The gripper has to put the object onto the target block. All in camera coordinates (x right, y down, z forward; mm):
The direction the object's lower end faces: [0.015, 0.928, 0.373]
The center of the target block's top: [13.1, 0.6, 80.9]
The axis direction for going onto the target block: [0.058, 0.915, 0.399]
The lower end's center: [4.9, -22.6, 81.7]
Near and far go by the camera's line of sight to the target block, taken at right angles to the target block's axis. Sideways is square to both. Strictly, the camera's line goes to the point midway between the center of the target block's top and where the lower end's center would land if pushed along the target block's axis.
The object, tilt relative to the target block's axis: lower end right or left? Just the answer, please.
left
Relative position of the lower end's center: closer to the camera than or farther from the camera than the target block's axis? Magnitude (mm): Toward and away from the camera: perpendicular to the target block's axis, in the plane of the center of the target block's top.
farther, 9.2 mm
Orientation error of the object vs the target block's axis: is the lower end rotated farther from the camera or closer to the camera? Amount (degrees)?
closer, 2°
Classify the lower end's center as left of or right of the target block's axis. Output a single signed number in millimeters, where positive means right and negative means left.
-7.9
